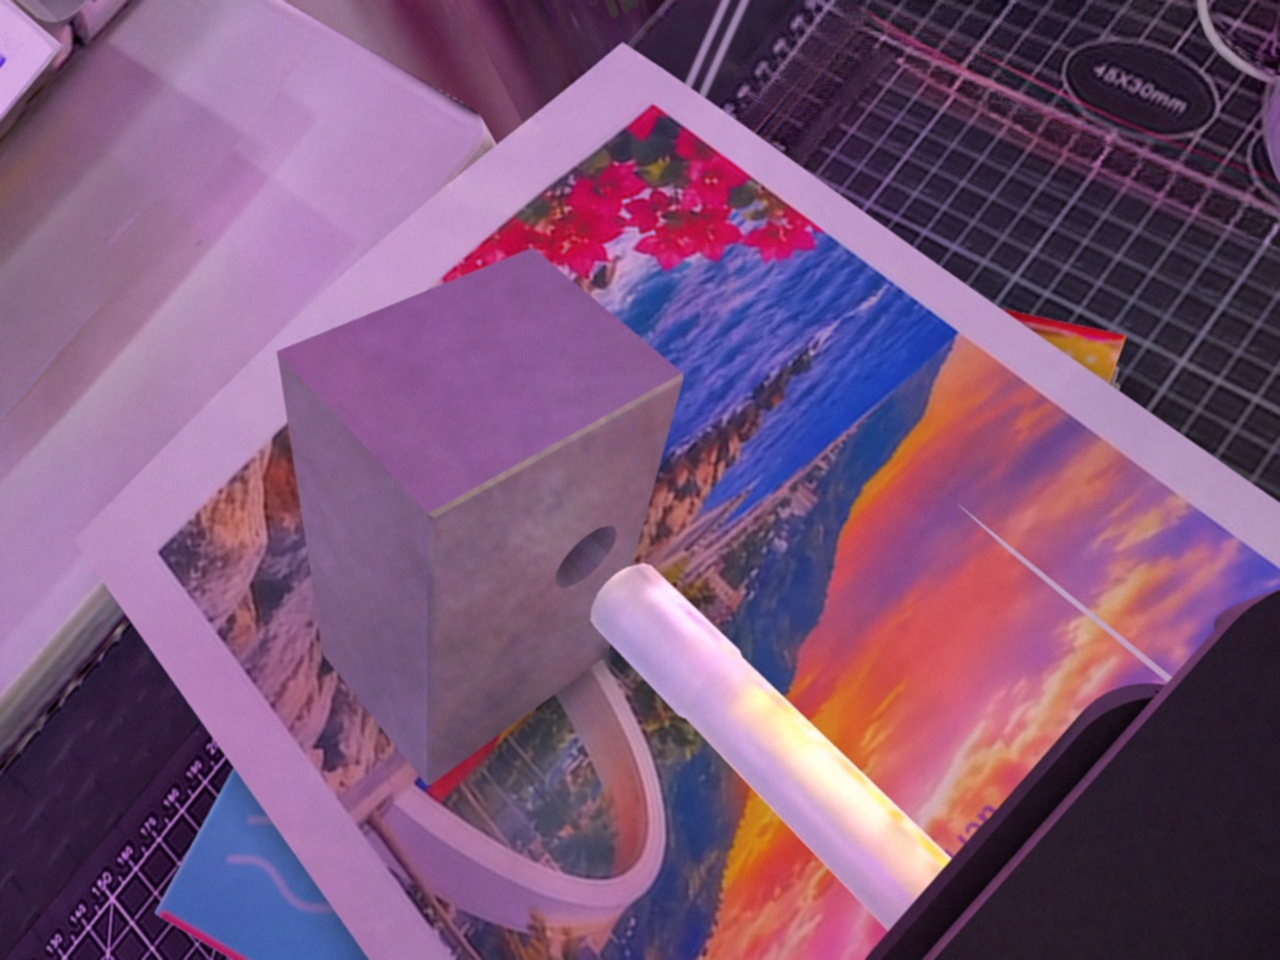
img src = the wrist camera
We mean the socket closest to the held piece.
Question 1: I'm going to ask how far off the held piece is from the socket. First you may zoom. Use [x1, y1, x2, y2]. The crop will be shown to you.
[470, 390, 900, 820]
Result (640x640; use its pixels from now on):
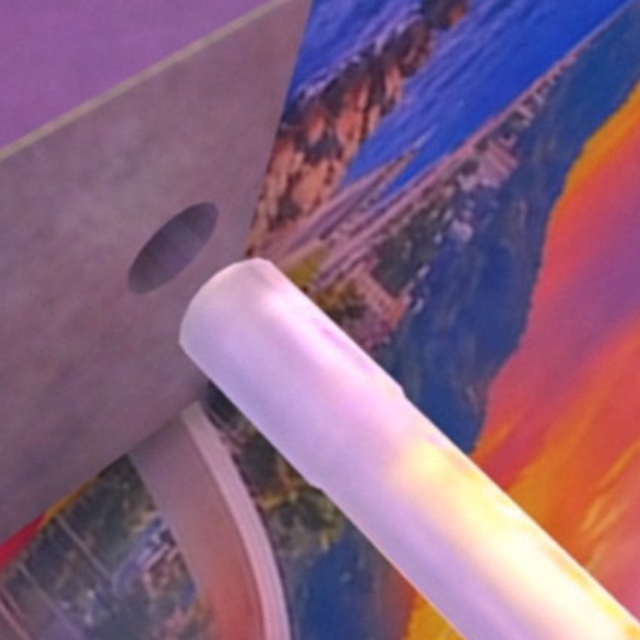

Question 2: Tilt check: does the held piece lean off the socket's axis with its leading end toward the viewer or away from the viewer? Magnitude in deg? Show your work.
If it were straight, the held piece would be seen about 71° from end-on
It's seen about 62° from end-on
Its back end leans 71 - 62 = 9° toward the viewer, so its leading end points away from the viewer
Answer: away, 9 deg

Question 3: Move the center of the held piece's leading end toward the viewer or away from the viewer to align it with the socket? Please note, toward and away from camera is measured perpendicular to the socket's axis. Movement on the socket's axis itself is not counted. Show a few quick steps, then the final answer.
Leading end at [220, 300], socket at [173, 248]
Gap along the axis ≈ 12.2 mm
Pushed straight in, it lands at [150, 229]
Its miss has a component of 29.0 px toward the viewer
Scale that way ≈ 3.24 px/mm
Offset = 29.0 / 3.24 = 9.0 mm
Answer: away

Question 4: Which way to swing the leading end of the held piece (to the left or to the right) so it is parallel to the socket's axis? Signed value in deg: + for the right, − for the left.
0

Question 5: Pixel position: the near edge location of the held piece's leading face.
[199, 279]

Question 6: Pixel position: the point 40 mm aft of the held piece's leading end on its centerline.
[476, 555]

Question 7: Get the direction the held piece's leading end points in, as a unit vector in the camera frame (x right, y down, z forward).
[-0.64, -0.57, 0.52]

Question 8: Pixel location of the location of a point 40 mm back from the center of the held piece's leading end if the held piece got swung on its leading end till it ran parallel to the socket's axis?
[483, 562]

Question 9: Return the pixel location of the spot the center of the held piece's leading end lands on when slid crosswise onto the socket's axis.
[240, 315]
